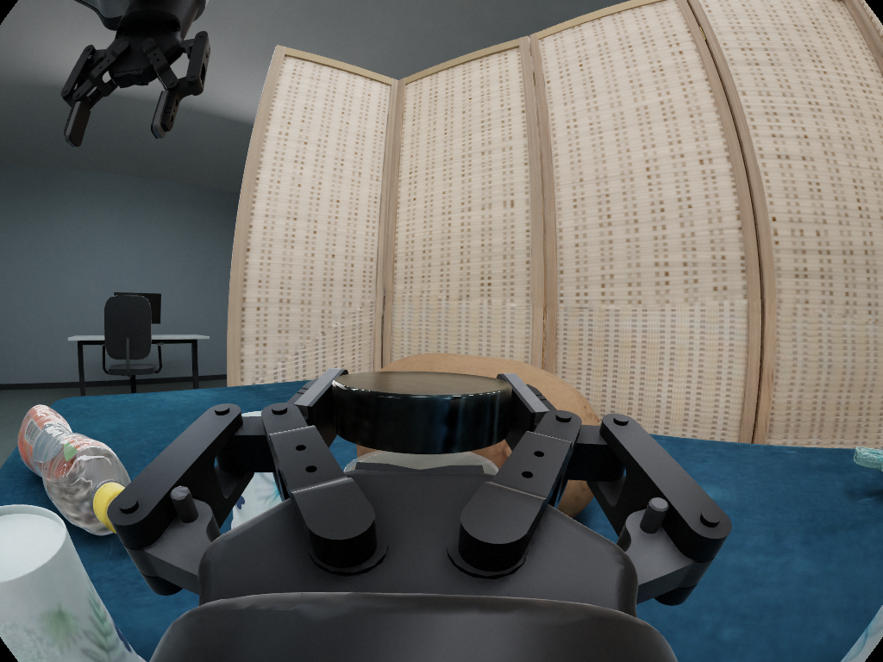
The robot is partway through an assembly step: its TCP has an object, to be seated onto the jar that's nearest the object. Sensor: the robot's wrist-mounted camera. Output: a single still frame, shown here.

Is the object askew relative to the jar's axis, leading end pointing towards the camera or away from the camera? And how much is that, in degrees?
towards, 1°
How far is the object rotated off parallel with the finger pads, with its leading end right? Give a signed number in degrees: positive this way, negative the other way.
0
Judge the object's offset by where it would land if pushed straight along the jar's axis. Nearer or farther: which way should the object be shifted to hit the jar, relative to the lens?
Nearer
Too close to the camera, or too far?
Too far.
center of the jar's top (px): (421, 469)
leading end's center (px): (421, 426)
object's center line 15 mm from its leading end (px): (422, 386)
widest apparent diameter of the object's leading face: 176 px
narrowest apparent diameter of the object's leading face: 46 px
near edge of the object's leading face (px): (421, 454)
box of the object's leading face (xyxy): [332, 408, 508, 454]
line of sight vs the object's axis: 75°
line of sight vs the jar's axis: 68°
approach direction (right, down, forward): [-0.01, 1.00, 0.01]
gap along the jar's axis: 15.6 mm
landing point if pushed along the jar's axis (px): (421, 465)
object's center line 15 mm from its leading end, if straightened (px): (421, 386)
